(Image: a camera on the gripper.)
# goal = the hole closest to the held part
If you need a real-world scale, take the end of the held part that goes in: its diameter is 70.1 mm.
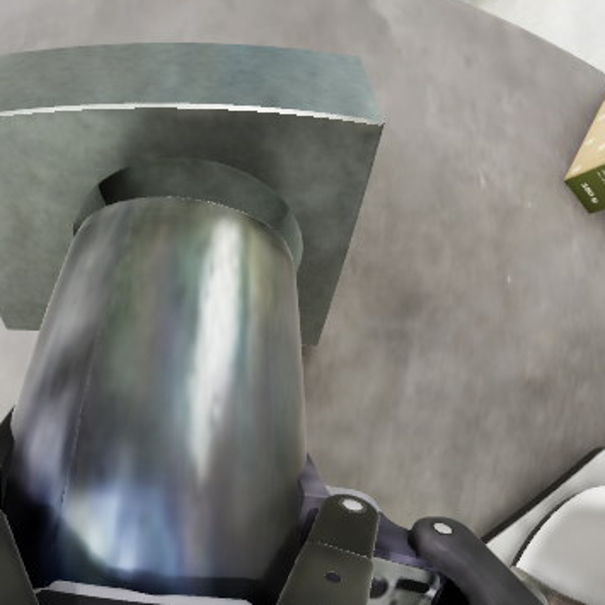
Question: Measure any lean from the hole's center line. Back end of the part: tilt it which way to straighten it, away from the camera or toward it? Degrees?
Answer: Toward the camera, 19°

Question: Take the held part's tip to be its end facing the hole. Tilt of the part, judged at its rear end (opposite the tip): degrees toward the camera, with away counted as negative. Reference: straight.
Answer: -19°

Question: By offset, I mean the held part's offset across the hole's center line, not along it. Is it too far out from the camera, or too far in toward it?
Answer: Too far in toward the camera, 16.3 mm.
